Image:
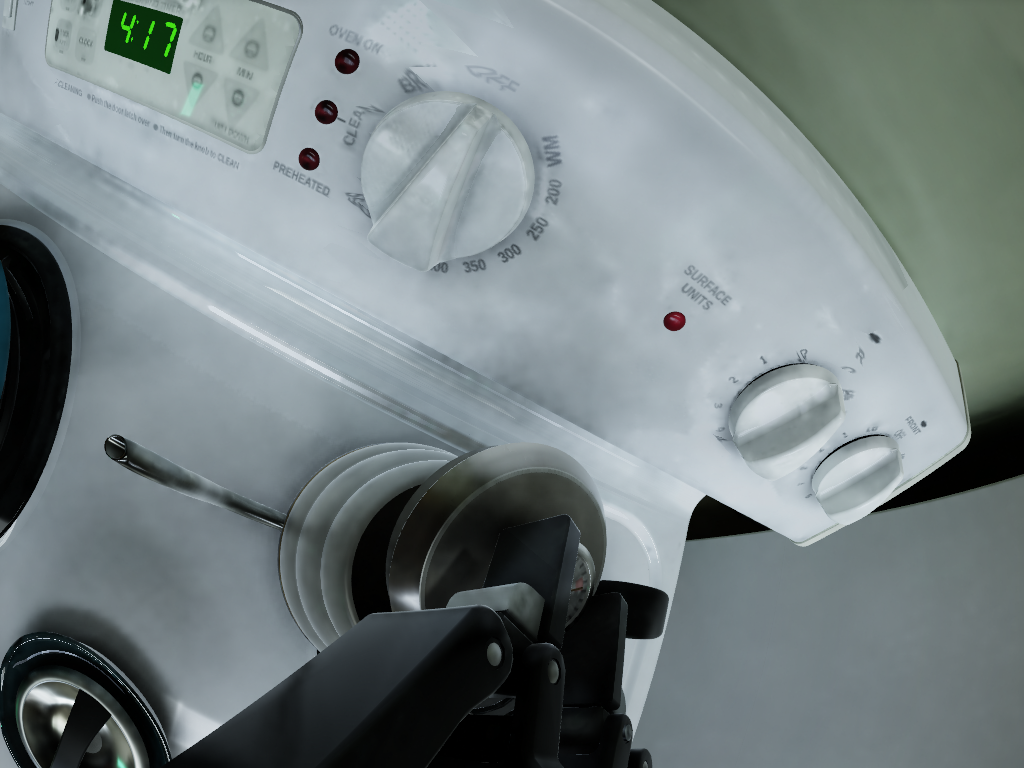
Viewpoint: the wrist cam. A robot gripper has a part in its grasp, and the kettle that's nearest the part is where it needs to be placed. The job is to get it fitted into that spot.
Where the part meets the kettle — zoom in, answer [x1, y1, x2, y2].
[180, 280, 660, 760]
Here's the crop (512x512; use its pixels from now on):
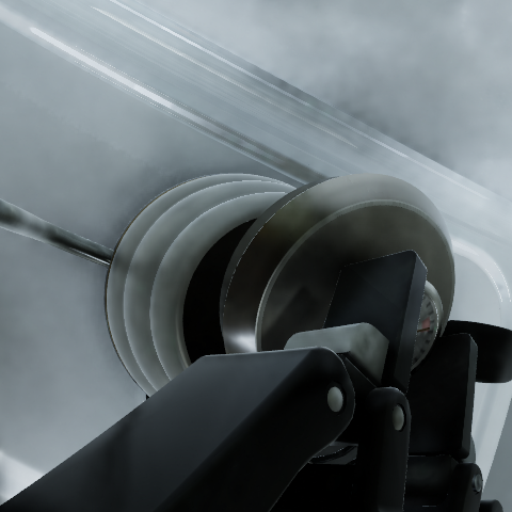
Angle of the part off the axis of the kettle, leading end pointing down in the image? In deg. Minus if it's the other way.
-18
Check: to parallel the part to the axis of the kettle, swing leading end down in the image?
yes
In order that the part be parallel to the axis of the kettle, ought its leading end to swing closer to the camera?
no
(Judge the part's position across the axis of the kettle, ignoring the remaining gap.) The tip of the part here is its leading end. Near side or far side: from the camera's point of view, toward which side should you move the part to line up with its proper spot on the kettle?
Near side
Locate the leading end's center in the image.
[336, 295]
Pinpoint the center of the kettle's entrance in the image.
[294, 321]
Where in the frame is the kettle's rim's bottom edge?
[278, 426]
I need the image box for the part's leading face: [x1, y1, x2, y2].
[220, 176, 428, 397]
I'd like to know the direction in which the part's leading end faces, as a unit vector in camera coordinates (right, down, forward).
[-0.55, -0.05, 0.84]
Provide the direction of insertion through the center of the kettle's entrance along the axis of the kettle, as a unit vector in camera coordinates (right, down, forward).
[-0.44, 0.31, 0.84]
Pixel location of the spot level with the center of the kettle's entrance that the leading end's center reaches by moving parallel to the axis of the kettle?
[311, 293]
